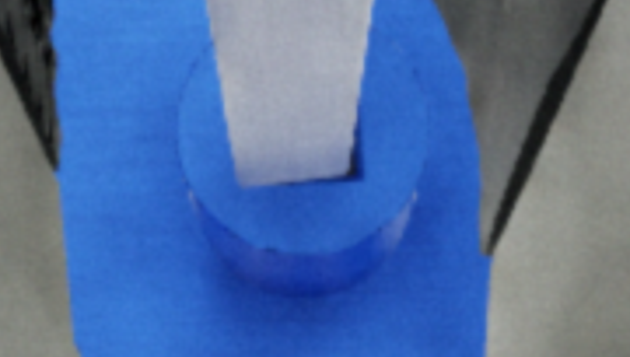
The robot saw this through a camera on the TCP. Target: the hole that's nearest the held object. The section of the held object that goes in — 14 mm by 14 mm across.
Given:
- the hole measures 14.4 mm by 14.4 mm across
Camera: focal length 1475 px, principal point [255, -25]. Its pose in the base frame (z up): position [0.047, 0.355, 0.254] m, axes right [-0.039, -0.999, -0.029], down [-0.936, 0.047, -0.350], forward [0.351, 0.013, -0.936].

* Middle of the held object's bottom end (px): [286, 128]
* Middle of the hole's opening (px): [302, 126]
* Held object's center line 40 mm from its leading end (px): [284, 29]
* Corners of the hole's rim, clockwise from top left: [246, 77], [353, 72], [359, 177], [250, 182]
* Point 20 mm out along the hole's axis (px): [302, 86]
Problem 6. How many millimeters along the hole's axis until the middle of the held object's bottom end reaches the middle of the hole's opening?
Can't tell exactly from nearly end-on: roughly 0 to 22 mm. A side view would settle it.
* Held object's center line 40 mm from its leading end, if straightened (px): [283, 29]
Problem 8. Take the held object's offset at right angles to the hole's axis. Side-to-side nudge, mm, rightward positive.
2 mm
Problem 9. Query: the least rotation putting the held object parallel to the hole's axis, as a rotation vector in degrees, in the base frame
[0, 0, 0]
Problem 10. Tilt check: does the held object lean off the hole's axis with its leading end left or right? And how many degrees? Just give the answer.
Left, 0.1°
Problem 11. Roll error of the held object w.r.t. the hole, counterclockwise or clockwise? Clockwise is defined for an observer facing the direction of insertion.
Counterclockwise
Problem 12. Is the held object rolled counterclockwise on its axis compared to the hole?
Yes
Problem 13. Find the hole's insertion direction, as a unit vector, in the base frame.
[0.00, 0.00, -1.00]
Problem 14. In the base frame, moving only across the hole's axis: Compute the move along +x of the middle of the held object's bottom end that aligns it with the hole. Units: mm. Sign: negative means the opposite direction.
+5
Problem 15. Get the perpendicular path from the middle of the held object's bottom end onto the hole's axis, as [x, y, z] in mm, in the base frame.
[5.0, -2.3, 0.0]
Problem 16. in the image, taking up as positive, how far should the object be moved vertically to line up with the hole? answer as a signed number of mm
+5 mm
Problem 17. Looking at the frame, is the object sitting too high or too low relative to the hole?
Too low
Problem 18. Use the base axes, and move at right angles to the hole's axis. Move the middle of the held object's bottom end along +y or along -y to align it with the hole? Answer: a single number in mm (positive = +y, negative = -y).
-2
